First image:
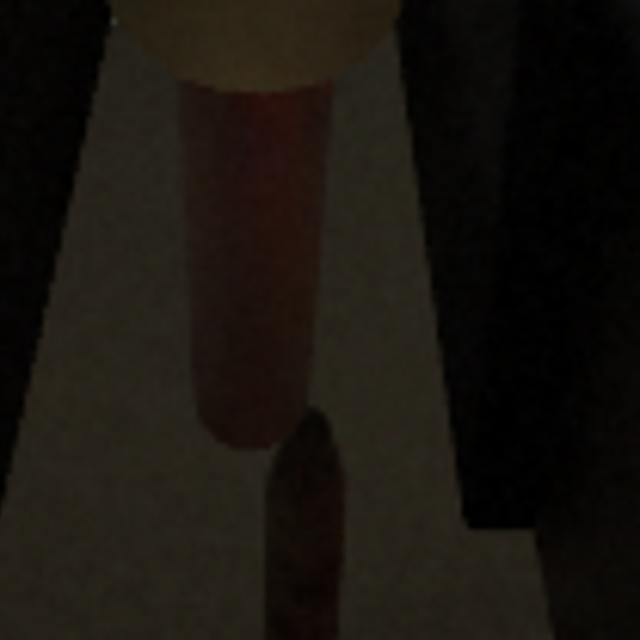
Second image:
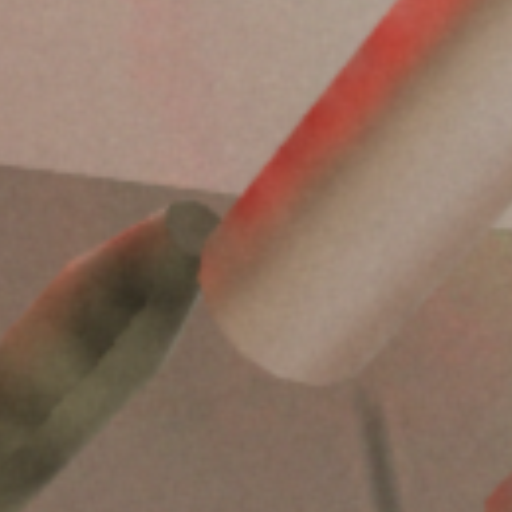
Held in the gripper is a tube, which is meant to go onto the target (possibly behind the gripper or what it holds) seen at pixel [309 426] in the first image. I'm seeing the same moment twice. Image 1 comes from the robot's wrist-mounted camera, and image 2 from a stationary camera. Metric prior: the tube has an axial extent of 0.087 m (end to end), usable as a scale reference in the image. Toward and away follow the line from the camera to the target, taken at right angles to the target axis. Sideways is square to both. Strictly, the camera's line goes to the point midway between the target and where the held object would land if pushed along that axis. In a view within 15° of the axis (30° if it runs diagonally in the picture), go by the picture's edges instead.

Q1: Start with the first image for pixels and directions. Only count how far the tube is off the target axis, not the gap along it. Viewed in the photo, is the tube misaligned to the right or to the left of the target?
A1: Left
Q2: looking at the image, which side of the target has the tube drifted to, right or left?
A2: left
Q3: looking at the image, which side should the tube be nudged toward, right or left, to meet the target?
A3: right
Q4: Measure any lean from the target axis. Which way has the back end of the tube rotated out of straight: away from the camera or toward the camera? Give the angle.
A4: Toward the camera, 5°
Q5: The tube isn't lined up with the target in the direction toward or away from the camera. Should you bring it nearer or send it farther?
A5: Nearer
